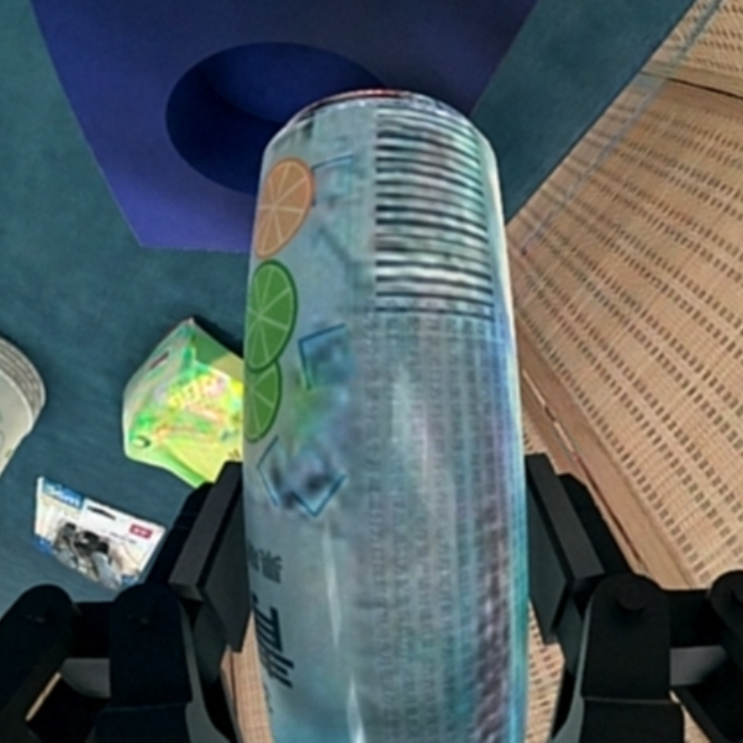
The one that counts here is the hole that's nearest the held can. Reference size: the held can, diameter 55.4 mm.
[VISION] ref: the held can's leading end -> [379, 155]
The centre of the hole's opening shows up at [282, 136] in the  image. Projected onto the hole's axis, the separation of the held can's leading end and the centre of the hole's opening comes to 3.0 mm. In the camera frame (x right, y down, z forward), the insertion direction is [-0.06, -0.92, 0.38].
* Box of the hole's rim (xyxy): [166, 43, 404, 200]
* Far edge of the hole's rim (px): [287, 200]
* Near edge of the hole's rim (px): [278, 42]
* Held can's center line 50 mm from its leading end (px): [380, 364]
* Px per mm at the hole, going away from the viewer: 2.6
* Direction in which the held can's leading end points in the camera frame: [-0.04, -0.95, 0.32]
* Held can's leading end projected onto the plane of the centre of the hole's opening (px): [379, 146]
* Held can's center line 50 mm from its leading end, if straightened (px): [382, 361]
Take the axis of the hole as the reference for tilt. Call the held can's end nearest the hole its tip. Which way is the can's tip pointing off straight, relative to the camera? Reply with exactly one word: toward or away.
toward
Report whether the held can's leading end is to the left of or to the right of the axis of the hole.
Right
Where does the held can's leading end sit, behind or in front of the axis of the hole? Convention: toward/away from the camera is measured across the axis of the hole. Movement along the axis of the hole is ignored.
Behind
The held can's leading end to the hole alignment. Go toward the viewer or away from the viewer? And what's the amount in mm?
Toward, 1.8 mm
